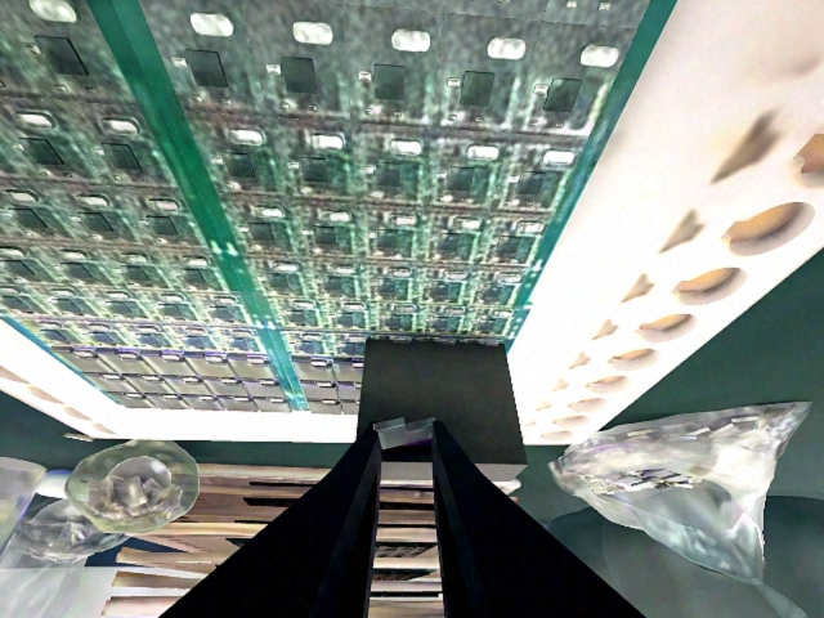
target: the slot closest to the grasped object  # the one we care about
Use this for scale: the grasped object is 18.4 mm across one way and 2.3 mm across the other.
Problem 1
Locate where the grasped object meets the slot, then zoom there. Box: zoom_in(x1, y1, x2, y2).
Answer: zoom_in(330, 380, 470, 520)
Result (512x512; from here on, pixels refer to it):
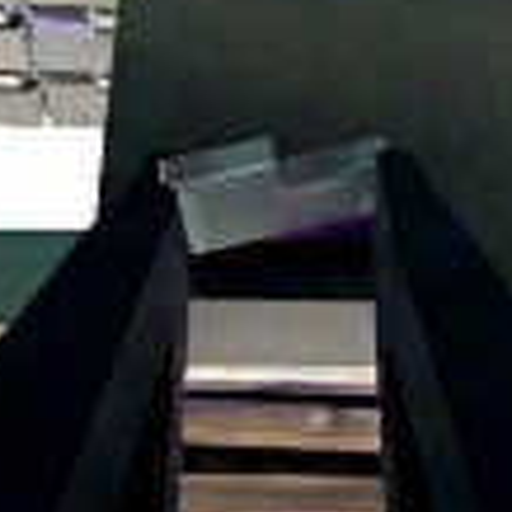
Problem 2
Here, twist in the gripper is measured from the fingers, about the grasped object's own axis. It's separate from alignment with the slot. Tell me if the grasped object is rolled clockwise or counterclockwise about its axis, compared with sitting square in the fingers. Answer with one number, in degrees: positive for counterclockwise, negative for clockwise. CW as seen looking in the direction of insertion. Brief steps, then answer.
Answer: Across its leading end, its midline runs from (181, 244) to (379, 198)
Square in the fingers, that would run from (180, 222) to (382, 220)
So it's rolled about 12° counterclockwise
=> 12
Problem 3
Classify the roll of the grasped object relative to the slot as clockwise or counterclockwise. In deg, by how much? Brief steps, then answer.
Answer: Across its leading end, its midline runs from (181, 244) to (379, 198)
Matched to the slot, that would run from (180, 220) to (382, 221)
So it's rolled about 13° counterclockwise
=> Counterclockwise, 13°
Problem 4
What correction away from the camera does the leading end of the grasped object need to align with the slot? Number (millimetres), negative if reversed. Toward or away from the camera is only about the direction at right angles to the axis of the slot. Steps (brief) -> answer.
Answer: Leading end at (281, 221), slot at (297, 235)
Gap along the axis ≈ 11.4 mm
Pushed straight in, it lands at (276, 260)
Its miss has a component of 28.6 px towards the camera
Scale that way ≈ 10.38 px/mm
Offset = 28.6 / 10.38 = 2.8 mm
=> 2.8
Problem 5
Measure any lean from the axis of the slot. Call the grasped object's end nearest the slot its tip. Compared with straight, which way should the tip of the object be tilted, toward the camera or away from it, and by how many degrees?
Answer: Toward the camera, 4°
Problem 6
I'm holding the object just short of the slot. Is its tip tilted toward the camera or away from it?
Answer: Away from the camera.
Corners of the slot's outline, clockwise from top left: (185, 199), (409, 205), (412, 271), (181, 266)
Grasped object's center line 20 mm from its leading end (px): (278, 150)
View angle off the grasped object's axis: 15°
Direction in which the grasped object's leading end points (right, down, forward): [0.00, 0.58, 0.81]
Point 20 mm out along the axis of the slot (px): (309, 159)
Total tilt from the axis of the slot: 5°
